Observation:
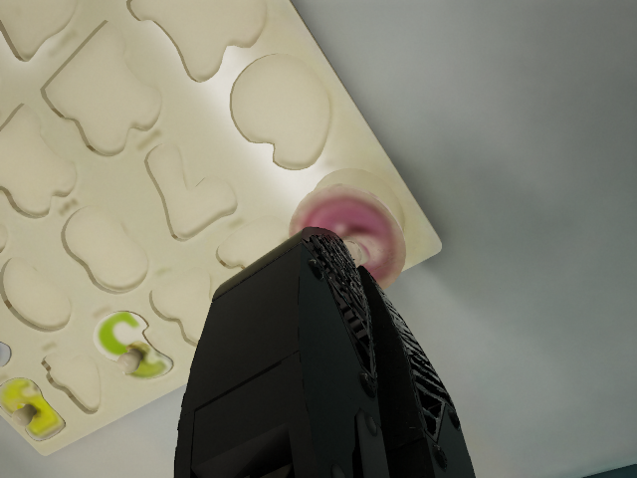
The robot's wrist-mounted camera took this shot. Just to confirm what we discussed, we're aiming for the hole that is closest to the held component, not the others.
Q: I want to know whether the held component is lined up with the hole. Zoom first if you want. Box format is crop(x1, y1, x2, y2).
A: crop(230, 110, 470, 350)
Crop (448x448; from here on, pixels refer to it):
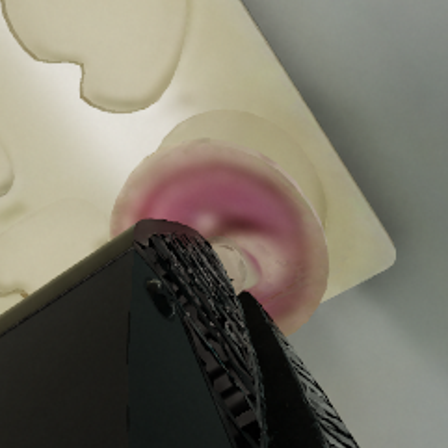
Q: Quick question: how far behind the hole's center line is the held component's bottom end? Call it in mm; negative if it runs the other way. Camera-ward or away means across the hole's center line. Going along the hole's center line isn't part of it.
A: -3.7
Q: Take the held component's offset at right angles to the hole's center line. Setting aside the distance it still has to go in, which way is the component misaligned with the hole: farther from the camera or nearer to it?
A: Nearer
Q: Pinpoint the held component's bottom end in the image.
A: x=222, y=244
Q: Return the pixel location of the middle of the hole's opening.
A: x=236, y=203
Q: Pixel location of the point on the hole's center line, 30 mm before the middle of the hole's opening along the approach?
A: x=223, y=251
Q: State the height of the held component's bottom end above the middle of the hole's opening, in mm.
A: 35.2
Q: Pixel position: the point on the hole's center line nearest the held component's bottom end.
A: x=220, y=261
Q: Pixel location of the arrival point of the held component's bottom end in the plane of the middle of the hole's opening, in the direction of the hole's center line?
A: x=237, y=188
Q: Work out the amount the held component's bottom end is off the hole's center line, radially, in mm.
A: 3.7
